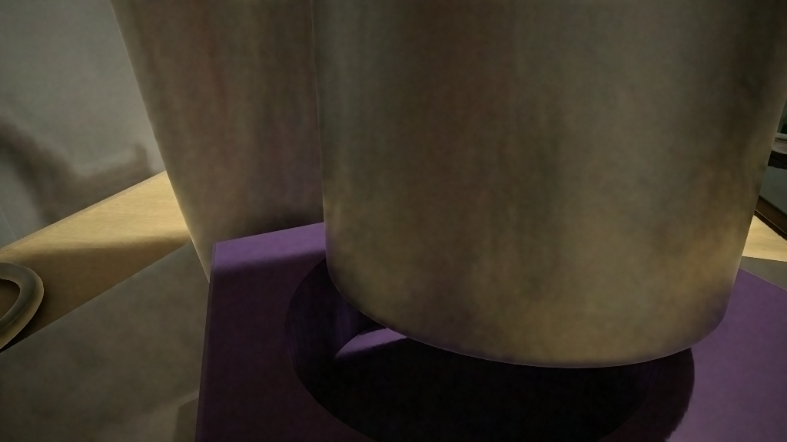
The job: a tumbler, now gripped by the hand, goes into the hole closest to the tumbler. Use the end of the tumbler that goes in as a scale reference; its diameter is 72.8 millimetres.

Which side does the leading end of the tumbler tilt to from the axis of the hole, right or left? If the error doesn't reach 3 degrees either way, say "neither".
neither
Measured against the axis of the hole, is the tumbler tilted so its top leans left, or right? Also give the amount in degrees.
1 degree right
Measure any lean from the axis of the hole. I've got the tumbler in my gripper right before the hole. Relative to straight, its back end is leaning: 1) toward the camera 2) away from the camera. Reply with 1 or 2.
2
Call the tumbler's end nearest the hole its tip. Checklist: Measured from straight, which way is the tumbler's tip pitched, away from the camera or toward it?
The tip is pitched 10° toward the camera.
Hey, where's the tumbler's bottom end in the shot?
(503, 264)
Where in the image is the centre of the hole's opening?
(459, 297)
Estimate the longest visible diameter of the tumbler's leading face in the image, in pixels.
393
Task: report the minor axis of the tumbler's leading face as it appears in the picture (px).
152
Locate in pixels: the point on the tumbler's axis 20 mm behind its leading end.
(511, 168)
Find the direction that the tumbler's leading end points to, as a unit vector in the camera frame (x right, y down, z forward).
[0.00, 0.96, 0.29]
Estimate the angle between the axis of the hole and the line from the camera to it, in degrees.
53
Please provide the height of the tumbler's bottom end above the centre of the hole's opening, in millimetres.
8.9
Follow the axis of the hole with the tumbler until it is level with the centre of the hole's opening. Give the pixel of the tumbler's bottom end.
(500, 298)
